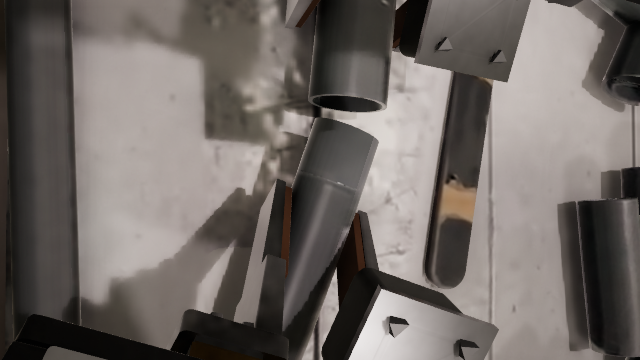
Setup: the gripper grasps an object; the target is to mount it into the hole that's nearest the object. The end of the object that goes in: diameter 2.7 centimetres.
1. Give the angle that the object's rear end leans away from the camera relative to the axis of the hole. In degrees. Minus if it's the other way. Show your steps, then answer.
If it were straight, the object would be seen about 81° from end-on
It's seen about 79° from end-on
Its rear end leans 81 - 79 = 2° towards the camera, so its leading end points away from the camera
Answer: -2
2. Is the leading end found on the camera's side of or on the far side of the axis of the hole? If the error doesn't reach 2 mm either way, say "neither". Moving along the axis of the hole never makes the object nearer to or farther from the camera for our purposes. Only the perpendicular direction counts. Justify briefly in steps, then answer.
Leading end at [346, 131], hole at [347, 103]
Gap along the axis ≈ 13.5 mm
Pushed straight in, it lands at [350, 97]
Its miss has a component of 5.8 px towards the camera
Scale that way ≈ 0.53 px/mm
Offset = 5.8 / 0.53 = 10.9 mm
Answer: camera's side
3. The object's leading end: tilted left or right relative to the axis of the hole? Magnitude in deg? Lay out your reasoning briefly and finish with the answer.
Leading end at [346, 131]
50 mm back along its center line: [302, 250]
If it were straight, that would be at [333, 257]
The difference has a component of 31.9 px left
At about 2.58 px/mm, that's 31.9 / 2.58 = 12.4 mm
Its rear end leans asin(12.4 / 50) = 14° that way, so its leading end points right
Answer: right, 14 degrees
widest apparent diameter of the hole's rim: 71 px
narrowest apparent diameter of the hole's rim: 15 px
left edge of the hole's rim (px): [312, 99]
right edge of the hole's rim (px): [382, 106]
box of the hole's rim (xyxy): [312, 94, 382, 110]
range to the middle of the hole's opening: 21.8 cm
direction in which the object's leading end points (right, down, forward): [0.35, -0.93, 0.09]
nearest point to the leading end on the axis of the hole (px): [344, 134]
